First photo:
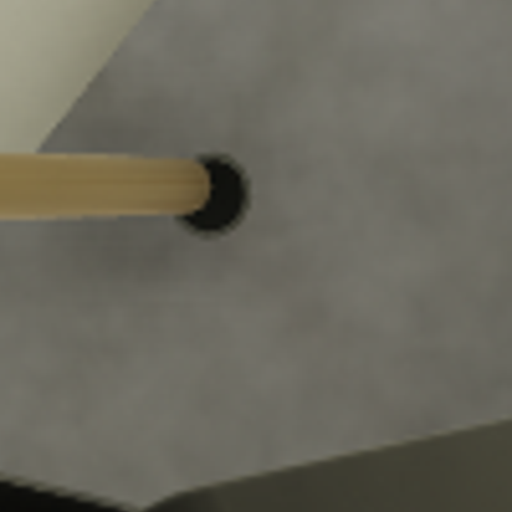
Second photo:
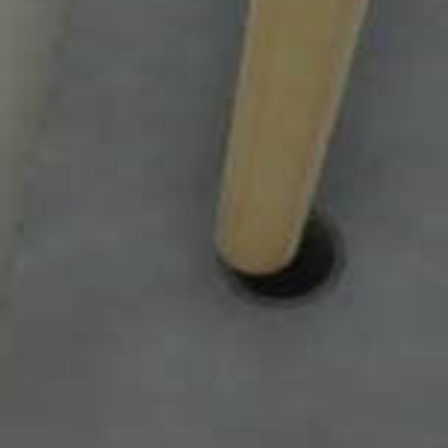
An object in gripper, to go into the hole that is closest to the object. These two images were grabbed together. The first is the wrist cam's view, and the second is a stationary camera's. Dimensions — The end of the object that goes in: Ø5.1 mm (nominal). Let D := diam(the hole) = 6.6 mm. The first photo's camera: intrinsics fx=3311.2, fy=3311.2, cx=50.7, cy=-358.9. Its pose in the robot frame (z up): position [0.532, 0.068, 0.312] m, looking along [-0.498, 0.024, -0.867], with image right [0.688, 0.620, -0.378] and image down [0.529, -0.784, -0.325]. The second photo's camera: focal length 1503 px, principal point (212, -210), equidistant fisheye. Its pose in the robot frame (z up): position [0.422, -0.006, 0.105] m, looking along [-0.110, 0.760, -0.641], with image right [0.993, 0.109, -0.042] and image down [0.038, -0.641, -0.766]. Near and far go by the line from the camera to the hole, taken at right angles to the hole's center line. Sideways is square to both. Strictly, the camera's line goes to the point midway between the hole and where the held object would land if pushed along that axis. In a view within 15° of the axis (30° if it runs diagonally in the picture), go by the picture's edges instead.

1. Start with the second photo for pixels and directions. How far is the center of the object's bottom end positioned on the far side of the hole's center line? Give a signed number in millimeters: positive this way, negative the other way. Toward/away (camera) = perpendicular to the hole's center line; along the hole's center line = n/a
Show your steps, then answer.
The second photo: leading end at (256, 241), hole at (282, 254)
The first photo: leading end at (187, 185), hole at (210, 195)
Let g be the gap along the axis, d the offset away from the second photo's camera, and s the offset to the right in the second photo
s ≈ -1.6 mm
In the second photo it looks 0.8 mm out along the axis: 0.54 g + 0.84 d + 0.01 s = 0.8
In the first photo it looks 0.2 mm across the axis (down is positive): -1.0 d + 0.1 s = 0.2
Solving: g = 2.1 mm, d = -0.4 mm
Answer: -0.4
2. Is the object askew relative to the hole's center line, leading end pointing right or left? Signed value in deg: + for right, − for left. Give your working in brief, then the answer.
Leading end at (256, 241)
20 mm back along its center line: (292, 72)
If it were straight, that would be at (247, 25)
The difference has a component of 43.6 px right
At about 20.14 px/mm, that's 43.6 / 20.14 = 2.2 mm
Its rear end leans asin(2.2 / 20) = 6° that way, so its leading end points left
Answer: -6
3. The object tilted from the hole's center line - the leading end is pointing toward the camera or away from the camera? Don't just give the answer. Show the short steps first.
Leading end at (256, 241)
20 mm back along its center line: (292, 72)
If it were straight, that would be at (247, 25)
The difference has a component of 44.3 px toward the camera
At about 15.31 px/mm, that's 44.3 / 15.31 = 2.9 mm
Its rear end leans asin(2.9 / 20) = 8° that way, so its leading end points away from the camera
Answer: away
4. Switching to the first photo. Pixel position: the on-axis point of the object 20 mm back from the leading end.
(110, 185)
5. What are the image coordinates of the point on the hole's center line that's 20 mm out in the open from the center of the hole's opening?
(133, 154)
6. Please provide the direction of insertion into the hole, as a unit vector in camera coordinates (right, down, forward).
[0.38, 0.33, 0.87]
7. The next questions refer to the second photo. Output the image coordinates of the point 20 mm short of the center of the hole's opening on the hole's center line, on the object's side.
(279, 46)
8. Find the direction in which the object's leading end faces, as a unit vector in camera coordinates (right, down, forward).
[-0.07, 0.66, 0.74]
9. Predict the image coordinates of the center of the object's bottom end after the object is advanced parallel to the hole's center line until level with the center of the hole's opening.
(256, 259)
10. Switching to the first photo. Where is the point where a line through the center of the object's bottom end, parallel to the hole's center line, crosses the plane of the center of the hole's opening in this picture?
(195, 190)
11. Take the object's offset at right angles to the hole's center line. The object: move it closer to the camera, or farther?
Closer
